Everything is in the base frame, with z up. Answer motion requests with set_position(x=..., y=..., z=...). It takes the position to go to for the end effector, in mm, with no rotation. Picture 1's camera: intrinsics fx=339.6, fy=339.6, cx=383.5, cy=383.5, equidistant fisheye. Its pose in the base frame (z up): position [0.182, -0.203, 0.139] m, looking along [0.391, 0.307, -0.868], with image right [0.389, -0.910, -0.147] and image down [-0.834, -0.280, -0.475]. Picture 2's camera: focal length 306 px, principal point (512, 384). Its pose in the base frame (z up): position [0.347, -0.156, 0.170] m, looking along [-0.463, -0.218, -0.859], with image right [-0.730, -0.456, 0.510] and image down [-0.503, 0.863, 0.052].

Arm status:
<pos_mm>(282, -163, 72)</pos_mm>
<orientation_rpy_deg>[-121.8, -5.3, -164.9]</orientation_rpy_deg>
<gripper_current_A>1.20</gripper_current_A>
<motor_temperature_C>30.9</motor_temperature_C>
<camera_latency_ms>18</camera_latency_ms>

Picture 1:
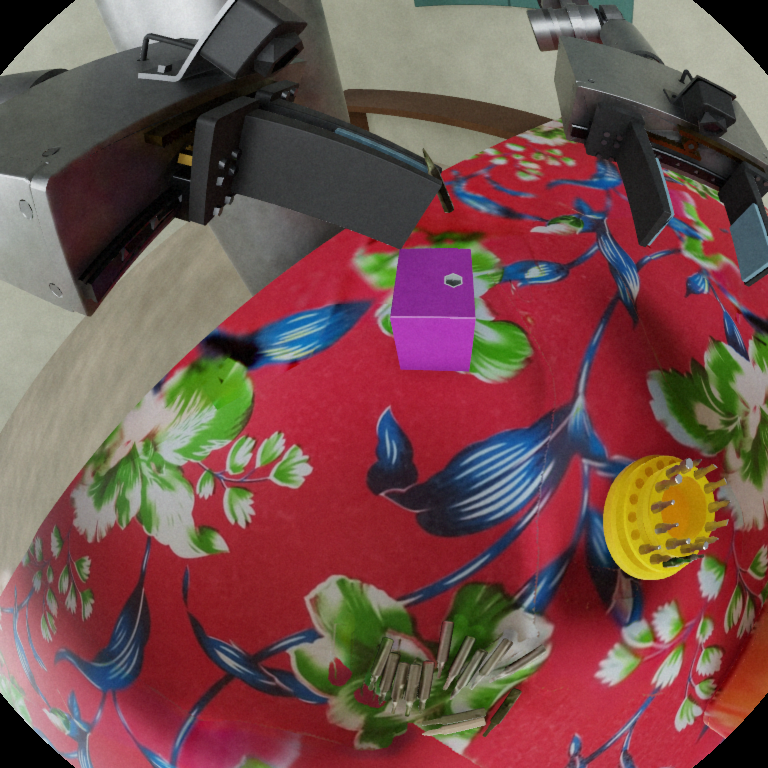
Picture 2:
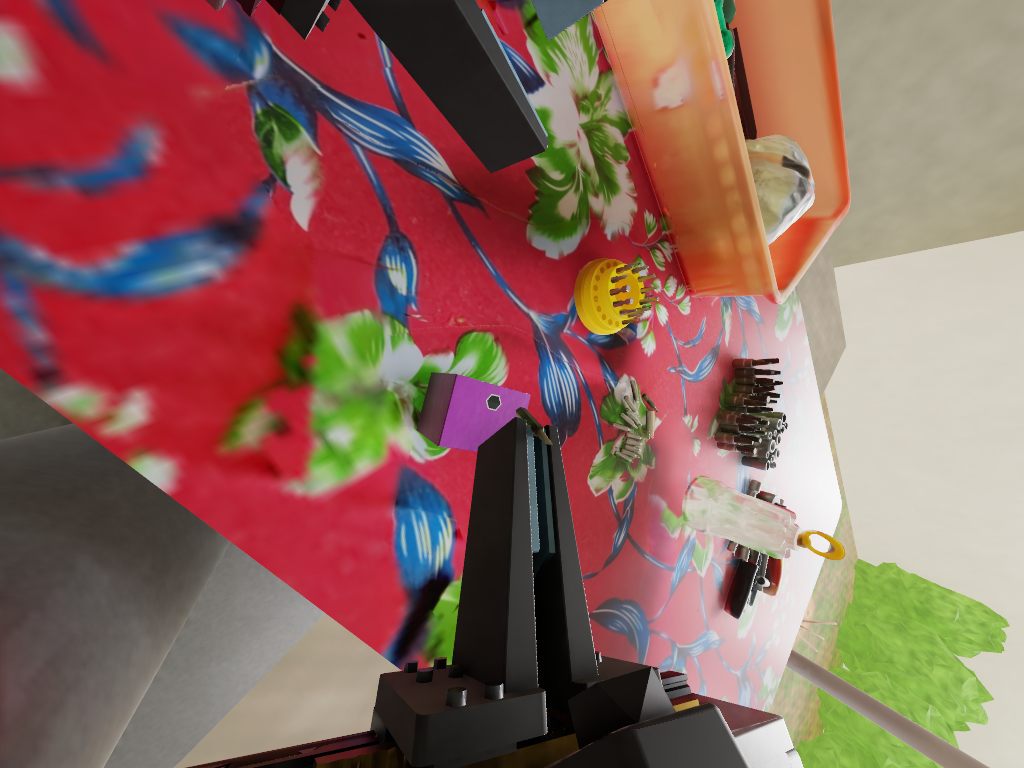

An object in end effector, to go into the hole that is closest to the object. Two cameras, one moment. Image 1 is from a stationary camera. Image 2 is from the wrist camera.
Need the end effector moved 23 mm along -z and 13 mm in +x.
set_position(x=295, y=-163, z=49)
